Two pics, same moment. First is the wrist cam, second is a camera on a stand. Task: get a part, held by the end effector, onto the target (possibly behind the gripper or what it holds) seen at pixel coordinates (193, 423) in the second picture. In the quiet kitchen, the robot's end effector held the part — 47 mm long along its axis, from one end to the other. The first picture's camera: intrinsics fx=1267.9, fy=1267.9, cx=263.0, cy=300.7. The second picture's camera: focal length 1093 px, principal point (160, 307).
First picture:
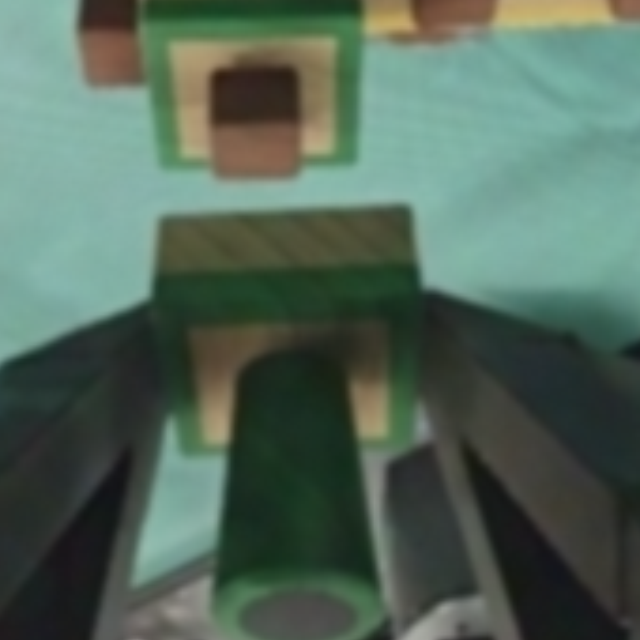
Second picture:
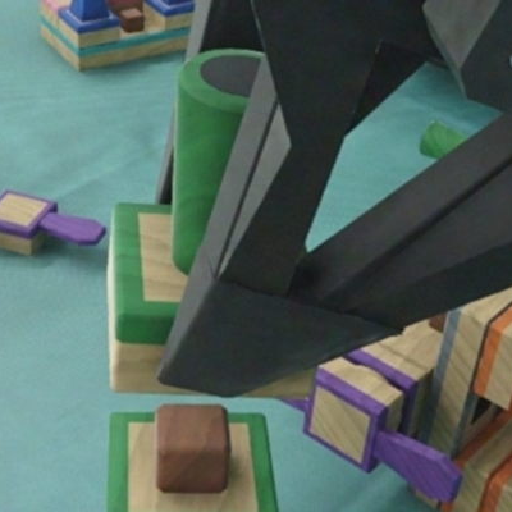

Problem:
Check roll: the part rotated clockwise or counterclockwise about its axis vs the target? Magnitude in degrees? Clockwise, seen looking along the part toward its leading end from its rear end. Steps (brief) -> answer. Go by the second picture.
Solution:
Across its leading end, its midline runs from (108, 331) to (296, 340)
Matched to the target, that would run from (108, 329) to (296, 341)
So it's rolled about 2° counterclockwise
Answer: 2 deg counterclockwise
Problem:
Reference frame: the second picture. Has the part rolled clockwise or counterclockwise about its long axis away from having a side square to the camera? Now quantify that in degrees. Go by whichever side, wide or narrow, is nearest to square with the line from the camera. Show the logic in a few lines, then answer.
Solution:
Across its leading end, its midline runs from (108, 331) to (296, 340)
Square to the camera, that would run from (109, 320) to (297, 351)
So it's rolled about 11° counterclockwise
Answer: 11 deg counterclockwise
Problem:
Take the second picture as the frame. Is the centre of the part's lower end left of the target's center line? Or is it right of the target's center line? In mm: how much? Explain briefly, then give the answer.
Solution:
Leading end at (203, 335), target at (193, 423)
Gap along the axis ≈ 24.3 mm
Pushed straight on, it lands at (196, 440)
Its miss has a component of 3.8 px right
Scale that way ≈ 5.53 px/mm
Offset = 3.8 / 5.53 = 0.7 mm
Answer: 0.7 mm right
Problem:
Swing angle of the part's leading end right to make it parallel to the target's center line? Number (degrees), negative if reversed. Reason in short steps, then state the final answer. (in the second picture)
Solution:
Leading end at (203, 335)
30 mm back along its center line: (228, 180)
If it were straight, that would be at (213, 180)
The difference has a component of 15.0 px right
At about 6.73 px/mm, that's 15.0 / 6.73 = 2.2 mm
Its rear end leans asin(2.2 / 30) = 4° that way, so its leading end points left
Answer: 4
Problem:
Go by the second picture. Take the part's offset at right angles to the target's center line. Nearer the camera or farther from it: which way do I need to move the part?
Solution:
Farther from it.
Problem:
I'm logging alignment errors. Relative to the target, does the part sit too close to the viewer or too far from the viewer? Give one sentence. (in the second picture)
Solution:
It sits too close to the viewer.
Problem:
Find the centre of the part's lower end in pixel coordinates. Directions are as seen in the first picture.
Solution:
(289, 289)
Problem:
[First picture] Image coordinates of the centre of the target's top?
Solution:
(255, 155)
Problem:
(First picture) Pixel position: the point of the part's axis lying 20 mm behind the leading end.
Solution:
(292, 413)
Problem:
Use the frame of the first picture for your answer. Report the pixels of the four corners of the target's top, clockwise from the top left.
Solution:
(208, 125), (299, 122), (300, 184), (213, 187)
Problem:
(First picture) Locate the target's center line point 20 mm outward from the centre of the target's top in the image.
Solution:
(256, 265)
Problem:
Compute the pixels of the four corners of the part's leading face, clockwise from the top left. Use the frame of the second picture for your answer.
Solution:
(106, 274), (282, 283), (311, 404), (109, 397)
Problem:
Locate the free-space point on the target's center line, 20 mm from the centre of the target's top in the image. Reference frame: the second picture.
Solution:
(198, 339)
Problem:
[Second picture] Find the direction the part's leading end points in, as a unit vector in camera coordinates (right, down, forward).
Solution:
[-0.10, 0.79, 0.61]
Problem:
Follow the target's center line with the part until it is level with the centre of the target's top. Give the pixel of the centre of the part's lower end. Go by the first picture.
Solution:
(285, 153)
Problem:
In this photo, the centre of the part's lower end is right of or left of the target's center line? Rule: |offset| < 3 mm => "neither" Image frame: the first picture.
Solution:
Right
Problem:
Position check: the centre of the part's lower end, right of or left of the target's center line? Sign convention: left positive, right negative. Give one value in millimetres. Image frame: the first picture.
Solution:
-4.3
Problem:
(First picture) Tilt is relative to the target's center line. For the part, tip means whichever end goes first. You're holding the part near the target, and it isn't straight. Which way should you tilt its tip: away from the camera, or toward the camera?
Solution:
toward
